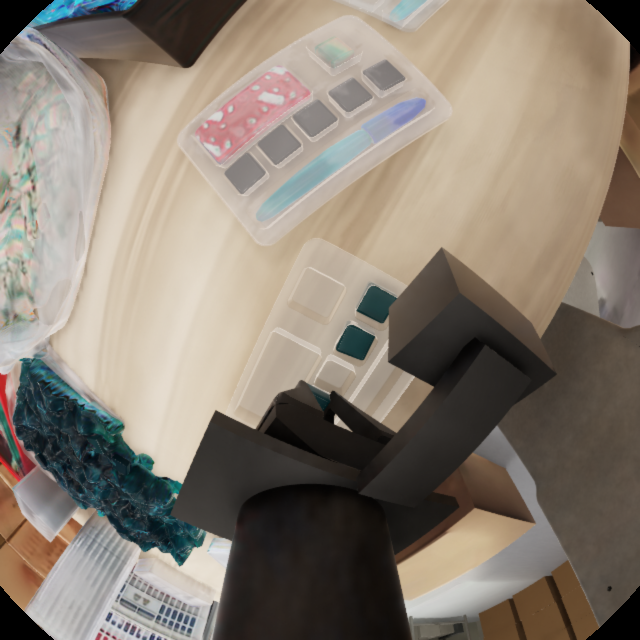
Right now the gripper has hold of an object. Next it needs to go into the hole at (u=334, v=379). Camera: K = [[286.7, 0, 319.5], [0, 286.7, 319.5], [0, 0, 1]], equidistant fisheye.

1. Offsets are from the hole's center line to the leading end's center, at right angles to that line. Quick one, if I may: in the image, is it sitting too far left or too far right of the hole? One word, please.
left
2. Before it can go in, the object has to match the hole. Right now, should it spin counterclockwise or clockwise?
counterclockwise
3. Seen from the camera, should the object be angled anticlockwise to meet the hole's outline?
Yes
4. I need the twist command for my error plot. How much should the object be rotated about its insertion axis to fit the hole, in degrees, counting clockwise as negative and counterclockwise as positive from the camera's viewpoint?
3°
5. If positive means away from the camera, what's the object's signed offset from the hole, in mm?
+14.7 mm
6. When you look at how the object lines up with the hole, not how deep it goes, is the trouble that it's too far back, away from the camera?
Yes
